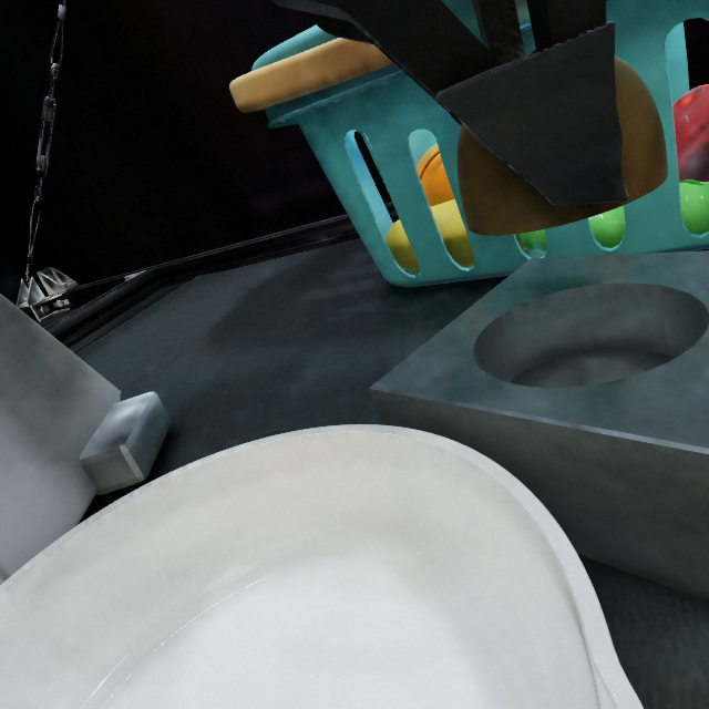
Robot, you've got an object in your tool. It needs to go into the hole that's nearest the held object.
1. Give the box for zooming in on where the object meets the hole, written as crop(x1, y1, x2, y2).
crop(369, 50, 709, 390)
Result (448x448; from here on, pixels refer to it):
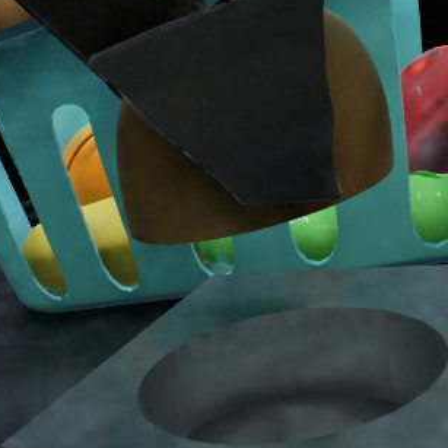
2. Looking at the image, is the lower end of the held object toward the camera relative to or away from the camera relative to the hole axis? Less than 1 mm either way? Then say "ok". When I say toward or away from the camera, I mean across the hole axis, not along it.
Away
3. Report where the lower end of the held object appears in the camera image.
(254, 201)
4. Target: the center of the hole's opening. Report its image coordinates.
(280, 367)
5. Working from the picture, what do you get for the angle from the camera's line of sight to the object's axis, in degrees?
76
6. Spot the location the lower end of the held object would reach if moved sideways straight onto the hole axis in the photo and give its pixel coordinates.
(255, 227)
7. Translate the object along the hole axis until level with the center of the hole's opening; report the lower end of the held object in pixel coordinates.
(276, 330)
